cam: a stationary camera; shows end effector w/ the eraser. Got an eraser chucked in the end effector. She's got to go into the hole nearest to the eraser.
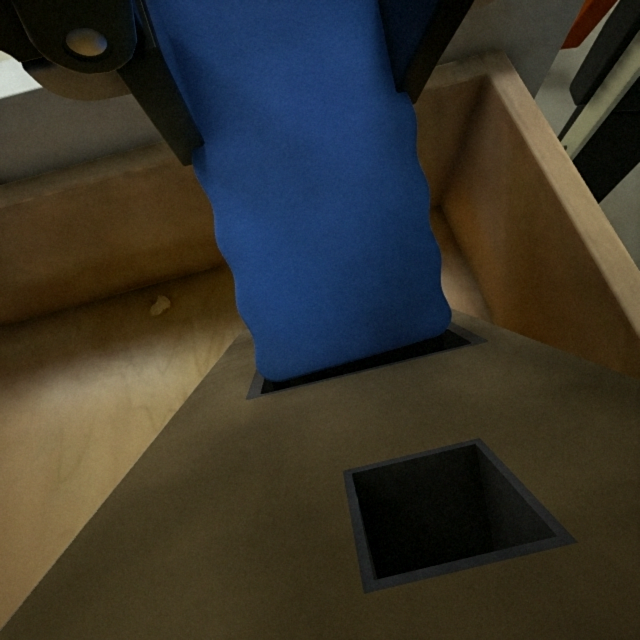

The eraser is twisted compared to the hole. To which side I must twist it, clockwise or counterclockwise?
Clockwise
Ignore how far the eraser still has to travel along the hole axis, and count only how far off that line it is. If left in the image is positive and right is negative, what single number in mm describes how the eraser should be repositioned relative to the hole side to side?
-1 mm
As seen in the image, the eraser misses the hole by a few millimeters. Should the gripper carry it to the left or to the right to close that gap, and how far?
To the right, 1 mm
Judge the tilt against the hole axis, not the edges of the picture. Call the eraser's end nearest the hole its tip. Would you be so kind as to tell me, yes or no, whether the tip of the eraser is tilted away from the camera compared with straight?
Yes
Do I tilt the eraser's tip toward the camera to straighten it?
Yes.
